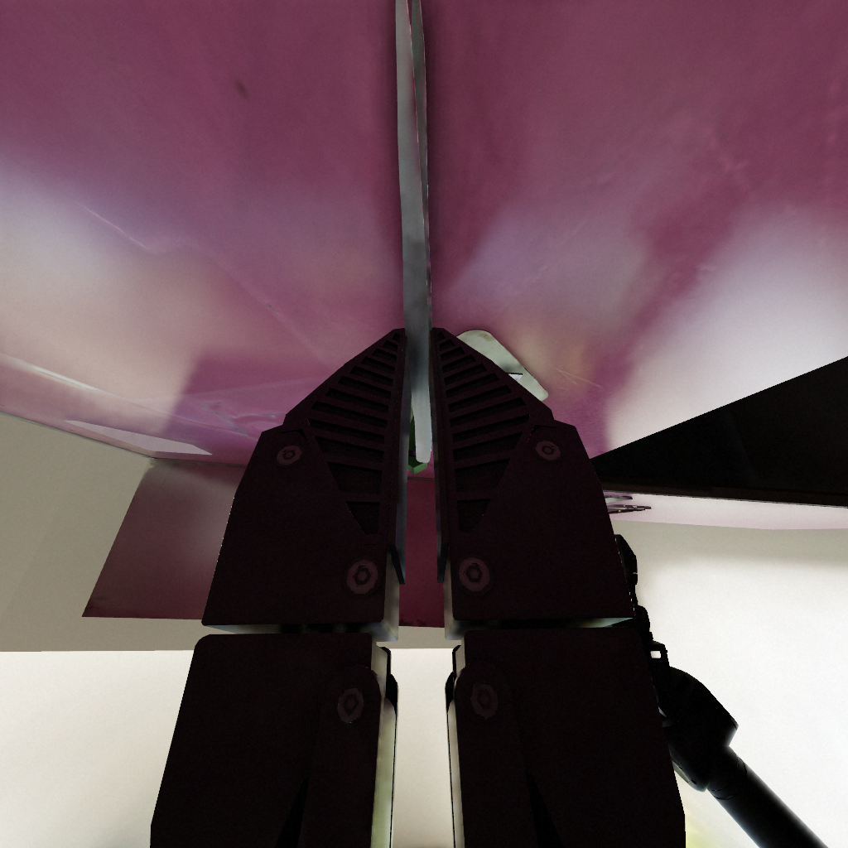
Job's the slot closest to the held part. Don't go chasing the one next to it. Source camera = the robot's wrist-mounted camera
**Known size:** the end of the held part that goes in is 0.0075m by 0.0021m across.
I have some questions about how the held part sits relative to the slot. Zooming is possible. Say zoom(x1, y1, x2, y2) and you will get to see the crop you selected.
zoom(360, 410, 460, 510)
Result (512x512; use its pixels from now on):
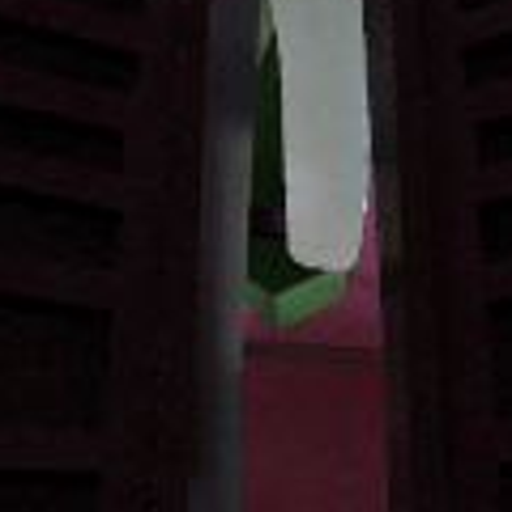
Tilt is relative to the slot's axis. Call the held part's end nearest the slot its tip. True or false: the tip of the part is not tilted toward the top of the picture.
True
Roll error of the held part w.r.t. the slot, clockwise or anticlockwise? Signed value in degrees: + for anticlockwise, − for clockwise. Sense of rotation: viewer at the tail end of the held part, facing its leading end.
-6
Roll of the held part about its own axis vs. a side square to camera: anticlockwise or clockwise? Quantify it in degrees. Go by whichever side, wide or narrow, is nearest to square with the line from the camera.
10° clockwise
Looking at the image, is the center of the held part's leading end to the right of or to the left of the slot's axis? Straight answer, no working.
Right
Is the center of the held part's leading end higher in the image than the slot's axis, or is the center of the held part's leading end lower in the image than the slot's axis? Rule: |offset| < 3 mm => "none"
Lower
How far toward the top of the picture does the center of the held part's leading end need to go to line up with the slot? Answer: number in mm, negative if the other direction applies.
6.8
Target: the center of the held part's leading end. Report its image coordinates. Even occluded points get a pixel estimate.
[324, 260]
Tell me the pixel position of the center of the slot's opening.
[279, 222]
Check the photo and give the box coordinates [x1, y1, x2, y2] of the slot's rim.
[237, 204, 320, 239]
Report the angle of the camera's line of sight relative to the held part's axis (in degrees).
29
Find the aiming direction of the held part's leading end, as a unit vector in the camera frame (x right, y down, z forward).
[0.01, 0.60, 0.80]
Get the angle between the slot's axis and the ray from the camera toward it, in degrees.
16
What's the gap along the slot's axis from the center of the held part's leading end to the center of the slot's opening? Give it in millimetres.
9.6 mm
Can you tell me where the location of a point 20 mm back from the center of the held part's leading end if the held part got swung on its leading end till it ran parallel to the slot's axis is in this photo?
[322, 205]
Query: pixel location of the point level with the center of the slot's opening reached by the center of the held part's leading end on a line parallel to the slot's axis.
[325, 282]
